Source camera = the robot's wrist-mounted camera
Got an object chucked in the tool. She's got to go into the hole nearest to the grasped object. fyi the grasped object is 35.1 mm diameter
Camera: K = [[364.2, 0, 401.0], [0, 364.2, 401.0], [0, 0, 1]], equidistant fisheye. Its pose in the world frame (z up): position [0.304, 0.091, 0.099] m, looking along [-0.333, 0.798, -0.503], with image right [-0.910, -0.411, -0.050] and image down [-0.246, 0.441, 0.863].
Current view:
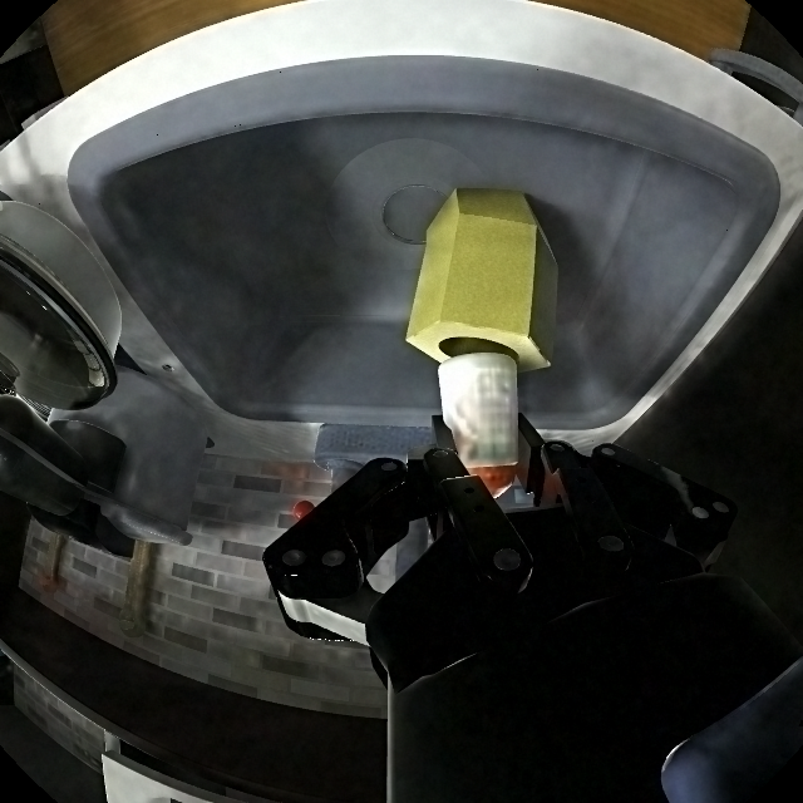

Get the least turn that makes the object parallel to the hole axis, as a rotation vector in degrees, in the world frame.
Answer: [-6, 11, -5]
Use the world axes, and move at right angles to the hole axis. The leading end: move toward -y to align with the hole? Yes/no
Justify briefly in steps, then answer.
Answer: Move to the right ≈ 0.2 mm, along [-0.86, -0.47, 0.20]
Move further from the camera ≈ -2.4 mm, along [-0.51, 0.80, -0.33]
y: 0.2 × -0.47 + -2.4 × 0.8 = -2.0 mm
Final answer: Yes
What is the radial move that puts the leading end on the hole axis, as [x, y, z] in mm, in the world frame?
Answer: [1.1, -2.0, 0.9]
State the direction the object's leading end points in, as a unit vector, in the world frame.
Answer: [0.21, -0.28, -0.93]
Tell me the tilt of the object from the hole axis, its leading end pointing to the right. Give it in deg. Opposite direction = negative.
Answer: -14
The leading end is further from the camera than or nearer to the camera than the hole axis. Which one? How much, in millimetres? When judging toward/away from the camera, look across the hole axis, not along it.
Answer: Further, 2.4 mm
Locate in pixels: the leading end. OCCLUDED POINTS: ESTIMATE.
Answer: (476, 362)
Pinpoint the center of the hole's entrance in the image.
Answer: (478, 352)
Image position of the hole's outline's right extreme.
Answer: (519, 360)
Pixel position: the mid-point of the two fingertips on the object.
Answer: (475, 434)
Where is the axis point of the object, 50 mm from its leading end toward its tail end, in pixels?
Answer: (483, 475)
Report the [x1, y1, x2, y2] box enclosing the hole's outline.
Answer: [438, 336, 519, 366]
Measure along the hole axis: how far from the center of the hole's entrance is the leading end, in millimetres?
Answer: 3.8 mm
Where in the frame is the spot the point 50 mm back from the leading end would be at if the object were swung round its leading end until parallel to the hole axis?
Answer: (456, 473)
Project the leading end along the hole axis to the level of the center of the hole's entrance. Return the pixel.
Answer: (478, 354)
